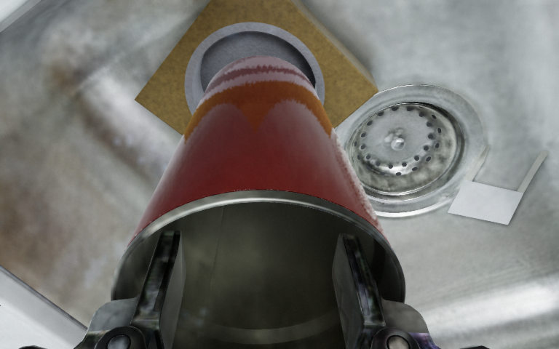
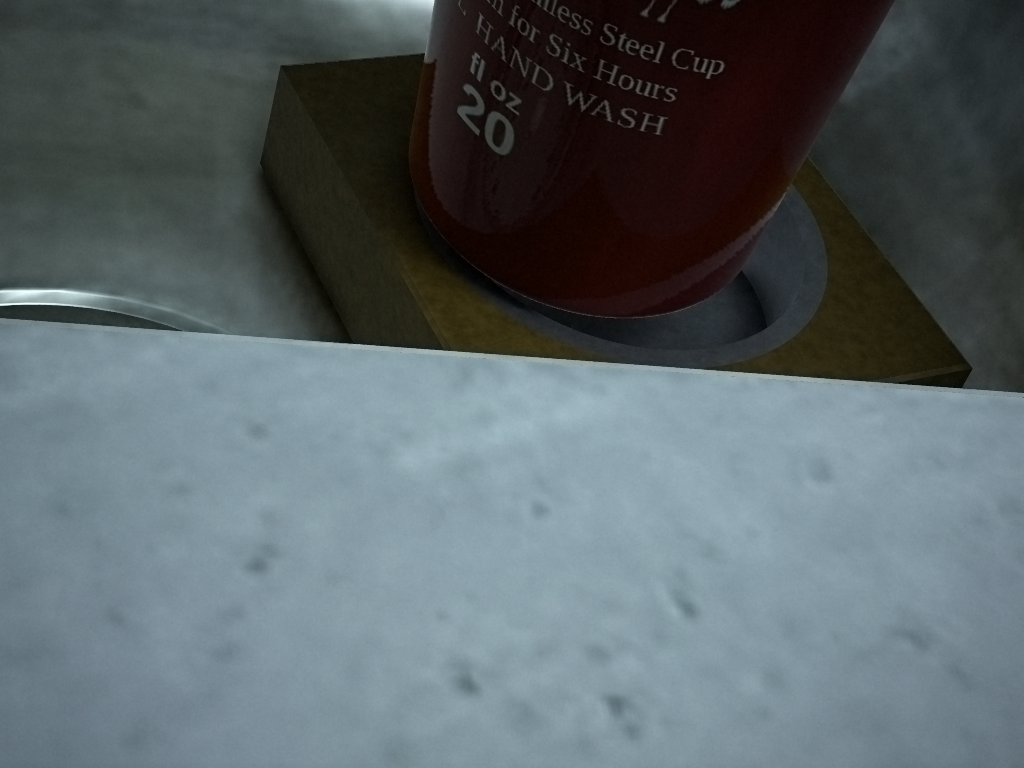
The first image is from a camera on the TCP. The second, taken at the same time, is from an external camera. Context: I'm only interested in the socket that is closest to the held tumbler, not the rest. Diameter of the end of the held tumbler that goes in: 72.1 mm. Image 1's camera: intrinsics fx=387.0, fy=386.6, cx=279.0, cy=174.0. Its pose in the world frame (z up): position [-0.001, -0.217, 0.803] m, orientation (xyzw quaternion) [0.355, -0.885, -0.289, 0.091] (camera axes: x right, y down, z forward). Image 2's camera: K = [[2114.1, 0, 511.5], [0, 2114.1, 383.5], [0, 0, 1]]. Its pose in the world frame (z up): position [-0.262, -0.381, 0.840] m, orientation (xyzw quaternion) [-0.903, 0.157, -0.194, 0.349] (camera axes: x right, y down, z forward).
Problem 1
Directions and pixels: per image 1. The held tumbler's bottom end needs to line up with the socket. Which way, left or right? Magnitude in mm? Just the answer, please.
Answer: left, 5.9 mm
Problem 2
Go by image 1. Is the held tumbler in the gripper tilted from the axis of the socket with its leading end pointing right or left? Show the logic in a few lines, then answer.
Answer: Leading end at (260, 112)
50 mm back along its center line: (260, 154)
If it were straight, that would be at (252, 156)
The difference has a component of 7.9 px right
At about 2.01 px/mm, that's 7.9 / 2.01 = 3.9 mm
Its back end leans asin(3.9 / 50) = 4° that way, so its leading end points left
Answer: left
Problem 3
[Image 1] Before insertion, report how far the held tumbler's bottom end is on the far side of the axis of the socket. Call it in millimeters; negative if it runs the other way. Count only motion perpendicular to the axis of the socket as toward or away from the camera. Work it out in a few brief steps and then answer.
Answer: Image 1: leading end at (260, 112), socket at (254, 95)
Image 2: leading end at (583, 187), socket at (623, 214)
Let g be the gap along the axis, d the offset away from image 1's camera, and s the offset to the right in image 1
s ≈ 5.9 mm
In image 1 it looks 8.7 mm out along the axis: 0.41 g + 0.91 d - 0.03 s = 8.7
In image 2 it looks 2.1 mm out along the axis: 0.79 g + 0.2 d - 0.58 s = 2.1
Solving: g = 5.1 mm, d = 7.5 mm
Answer: 7.5
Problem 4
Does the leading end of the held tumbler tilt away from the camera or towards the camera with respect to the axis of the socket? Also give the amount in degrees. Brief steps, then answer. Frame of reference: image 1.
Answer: If it were straight, the held tumbler would be seen about 27° from end-on
It's seen about 25° from end-on
Its back end leans 27 - 25 = 2° towards the camera, so its leading end points away from the camera
Answer: away, 2 deg
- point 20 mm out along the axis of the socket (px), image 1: (250, 109)
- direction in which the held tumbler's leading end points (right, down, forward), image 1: [-0.04, -0.56, 0.83]
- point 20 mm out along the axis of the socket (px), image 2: (652, 135)
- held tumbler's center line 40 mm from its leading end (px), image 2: (639, 31)
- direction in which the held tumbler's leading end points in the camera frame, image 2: [-0.23, 0.63, 0.74]
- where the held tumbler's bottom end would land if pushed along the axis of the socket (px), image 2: (576, 207)
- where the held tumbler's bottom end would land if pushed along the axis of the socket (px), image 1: (261, 108)
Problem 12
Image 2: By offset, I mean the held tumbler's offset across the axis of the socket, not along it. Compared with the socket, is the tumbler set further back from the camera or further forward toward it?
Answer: Further forward
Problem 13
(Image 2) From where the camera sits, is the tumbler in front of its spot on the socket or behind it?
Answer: in front
